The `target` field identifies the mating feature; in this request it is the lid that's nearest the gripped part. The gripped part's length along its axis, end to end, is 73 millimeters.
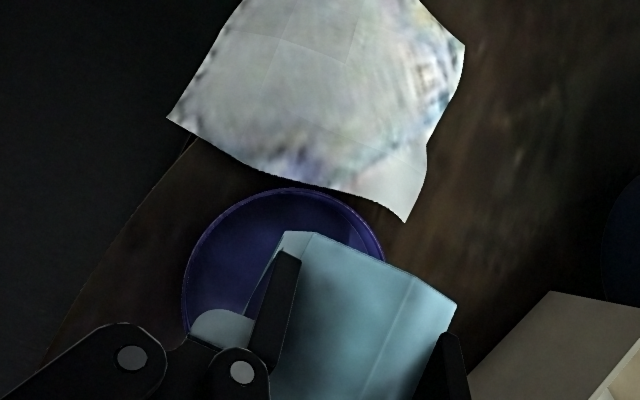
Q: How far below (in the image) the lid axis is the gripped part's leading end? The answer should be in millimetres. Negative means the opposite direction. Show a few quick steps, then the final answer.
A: Leading end at [309, 312], lid at [294, 295]
Gap along the axis ≈ 17.3 mm
Pushed straight in, it lands at [297, 304]
Its miss has a component of 9.7 px toward the bottom of the picture
Scale that way ≈ 2.3 px/mm
Offset = 9.7 / 2.3 = 4.2 mm
=> 4.2
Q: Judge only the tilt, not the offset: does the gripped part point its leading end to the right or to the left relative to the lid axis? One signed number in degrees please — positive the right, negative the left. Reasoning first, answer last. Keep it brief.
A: Leading end at [309, 312]
50 mm back along its center line: [340, 344]
If it were straight, that would be at [362, 349]
The difference has a component of 21.9 px to the left
At about 3.19 px/mm, that's 21.9 / 3.19 = 6.9 mm
Its tail end leans asin(6.9 / 50) = 8° that way, so its leading end points to the right
=> 8
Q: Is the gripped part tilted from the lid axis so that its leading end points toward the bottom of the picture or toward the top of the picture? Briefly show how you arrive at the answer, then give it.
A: Leading end at [309, 312]
50 mm back along its center line: [340, 344]
If it were straight, that would be at [362, 349]
The difference has a component of 6.5 px toward the top of the picture
At about 3.49 px/mm, that's 6.5 / 3.49 = 1.9 mm
Its tail end leans asin(1.9 / 50) = 2° that way, so its leading end points toward the bottom of the picture
=> down
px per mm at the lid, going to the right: 2.2
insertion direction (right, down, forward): [-0.33, 0.03, 0.94]
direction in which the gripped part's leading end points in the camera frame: [-0.20, 0.07, 0.98]
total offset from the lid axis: 4.5 mm
